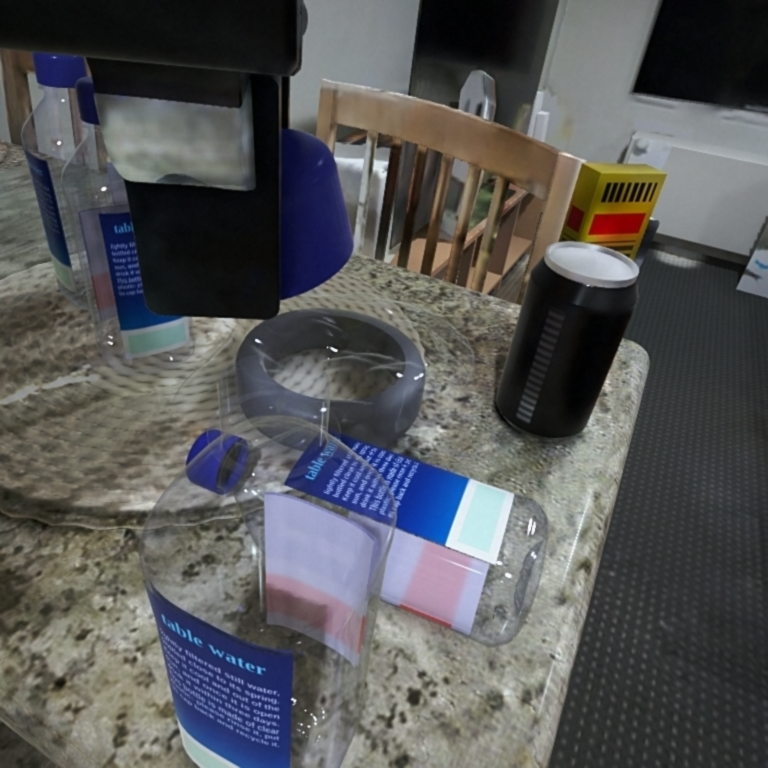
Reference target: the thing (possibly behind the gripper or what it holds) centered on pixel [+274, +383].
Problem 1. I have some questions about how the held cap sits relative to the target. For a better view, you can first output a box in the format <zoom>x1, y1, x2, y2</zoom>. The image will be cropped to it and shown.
<zoom>100, 130, 440, 470</zoom>
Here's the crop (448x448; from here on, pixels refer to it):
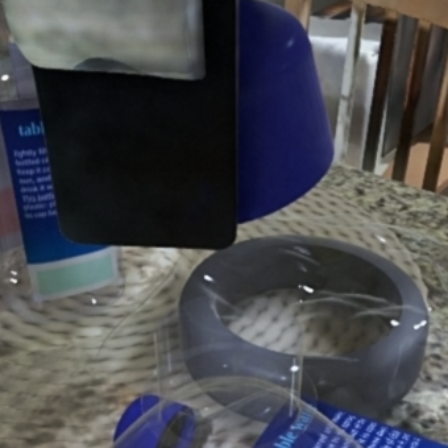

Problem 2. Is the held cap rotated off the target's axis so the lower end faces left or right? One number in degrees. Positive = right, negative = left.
15
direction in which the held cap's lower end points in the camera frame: [0.14, 0.71, 0.69]
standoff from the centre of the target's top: 31.5 mm

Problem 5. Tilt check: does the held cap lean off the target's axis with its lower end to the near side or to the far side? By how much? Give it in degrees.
6° to the far side

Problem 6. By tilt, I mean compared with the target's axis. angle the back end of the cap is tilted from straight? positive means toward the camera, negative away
+6°
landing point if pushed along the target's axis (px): [231, 339]
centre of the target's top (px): [230, 333]
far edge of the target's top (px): [230, 293]

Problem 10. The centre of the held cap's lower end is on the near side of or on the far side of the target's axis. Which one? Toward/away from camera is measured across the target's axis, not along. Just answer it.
near side

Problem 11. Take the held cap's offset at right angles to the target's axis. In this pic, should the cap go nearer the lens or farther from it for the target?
Farther
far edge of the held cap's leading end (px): [227, 119]
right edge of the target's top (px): [304, 333]
